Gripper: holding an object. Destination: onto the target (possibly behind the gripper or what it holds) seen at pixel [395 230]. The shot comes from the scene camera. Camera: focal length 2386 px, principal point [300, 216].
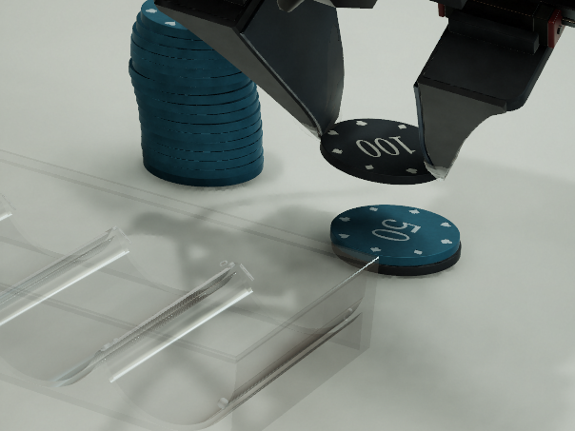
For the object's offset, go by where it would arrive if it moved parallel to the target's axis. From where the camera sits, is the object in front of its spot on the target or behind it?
behind
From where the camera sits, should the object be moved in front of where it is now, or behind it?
in front
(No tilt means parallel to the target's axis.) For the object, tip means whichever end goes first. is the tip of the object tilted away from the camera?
yes
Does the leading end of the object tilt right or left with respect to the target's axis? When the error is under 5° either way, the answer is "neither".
neither
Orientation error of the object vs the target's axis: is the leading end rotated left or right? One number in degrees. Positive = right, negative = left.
-4
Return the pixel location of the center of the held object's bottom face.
[384, 155]
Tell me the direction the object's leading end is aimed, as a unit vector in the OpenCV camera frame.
[-0.12, 0.88, 0.45]
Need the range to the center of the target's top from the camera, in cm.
70.7 cm
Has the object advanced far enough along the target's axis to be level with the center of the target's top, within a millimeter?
No
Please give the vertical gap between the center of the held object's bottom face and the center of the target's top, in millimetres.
23.0 mm
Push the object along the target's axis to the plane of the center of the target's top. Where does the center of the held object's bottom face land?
[379, 227]
